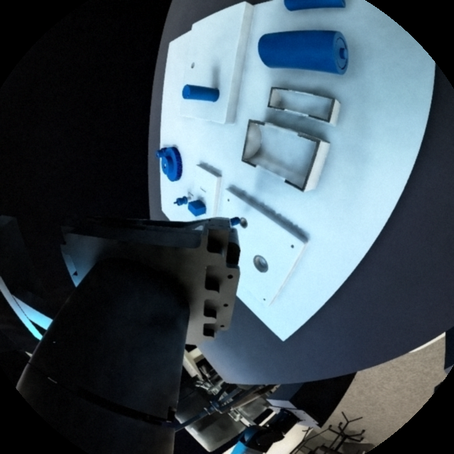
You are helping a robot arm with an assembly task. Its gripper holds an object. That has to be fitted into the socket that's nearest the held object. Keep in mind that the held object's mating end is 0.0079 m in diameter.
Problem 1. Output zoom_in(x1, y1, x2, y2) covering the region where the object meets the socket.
zoom_in(210, 180, 310, 280)
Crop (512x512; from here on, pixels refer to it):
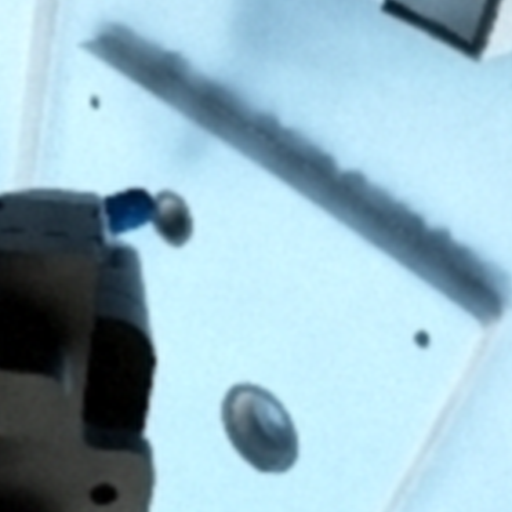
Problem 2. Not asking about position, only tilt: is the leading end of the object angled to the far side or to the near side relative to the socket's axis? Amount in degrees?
Hard to tell from this view: probably between 3° to the near side and 27° to the far side. I'd look again from closer, or from another side.
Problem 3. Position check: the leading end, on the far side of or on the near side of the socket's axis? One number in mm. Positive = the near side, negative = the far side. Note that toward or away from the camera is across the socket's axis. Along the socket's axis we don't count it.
5.3
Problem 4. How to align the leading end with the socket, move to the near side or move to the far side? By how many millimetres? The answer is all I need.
5.3 mm to the far side
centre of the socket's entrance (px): (171, 218)
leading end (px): (140, 206)
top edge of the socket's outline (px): (163, 199)
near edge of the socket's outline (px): (184, 214)
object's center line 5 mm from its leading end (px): (124, 211)
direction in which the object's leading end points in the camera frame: [0.67, -0.25, 0.69]
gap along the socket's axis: 10.9 mm
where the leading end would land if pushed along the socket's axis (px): (178, 191)
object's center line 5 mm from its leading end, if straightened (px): (122, 212)
